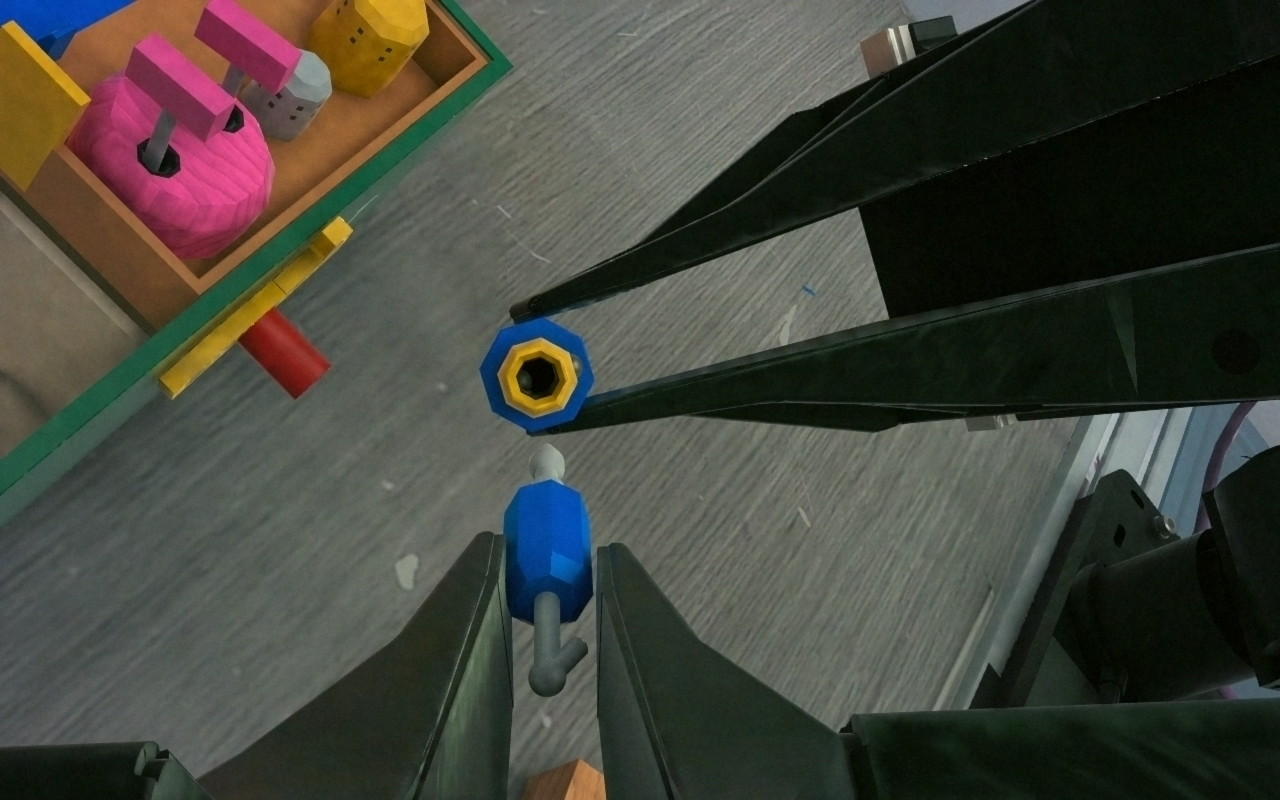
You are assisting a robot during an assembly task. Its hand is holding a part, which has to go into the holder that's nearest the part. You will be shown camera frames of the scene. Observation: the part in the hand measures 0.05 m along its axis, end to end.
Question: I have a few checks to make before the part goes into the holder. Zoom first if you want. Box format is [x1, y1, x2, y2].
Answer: [350, 310, 700, 660]
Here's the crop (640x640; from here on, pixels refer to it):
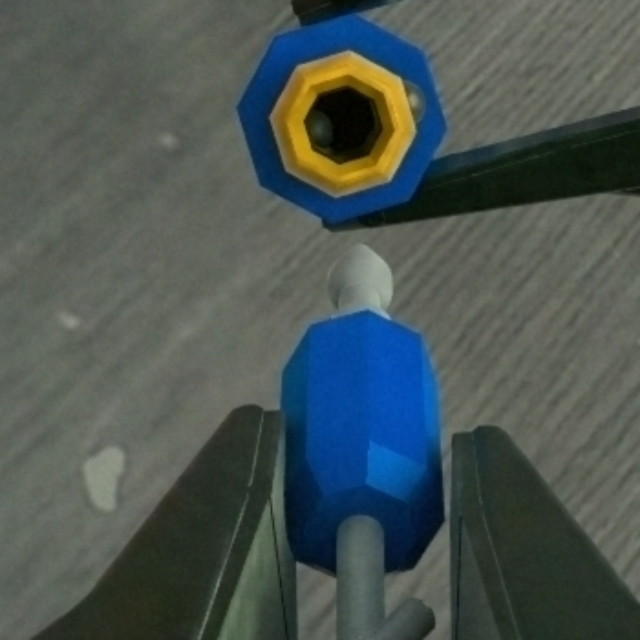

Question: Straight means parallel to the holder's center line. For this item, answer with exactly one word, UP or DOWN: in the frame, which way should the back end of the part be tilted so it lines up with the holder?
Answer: UP

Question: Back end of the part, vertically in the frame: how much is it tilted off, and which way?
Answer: 20°, down

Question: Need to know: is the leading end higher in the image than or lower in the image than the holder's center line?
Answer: lower

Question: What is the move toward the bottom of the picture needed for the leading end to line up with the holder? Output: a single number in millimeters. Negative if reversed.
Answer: -7.2

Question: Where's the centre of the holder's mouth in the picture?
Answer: (343, 124)

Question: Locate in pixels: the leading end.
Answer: (359, 253)

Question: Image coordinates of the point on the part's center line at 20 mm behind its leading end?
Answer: (359, 399)

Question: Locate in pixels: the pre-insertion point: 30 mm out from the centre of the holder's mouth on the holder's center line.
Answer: (337, 151)

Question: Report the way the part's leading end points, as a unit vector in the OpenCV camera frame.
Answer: [-0.06, -0.42, 0.91]

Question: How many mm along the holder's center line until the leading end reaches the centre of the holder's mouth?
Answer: Unclear when looking along the axis: probably 22 to 43 mm. A look from the side would help.

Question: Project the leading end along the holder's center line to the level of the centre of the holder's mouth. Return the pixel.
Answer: (361, 215)
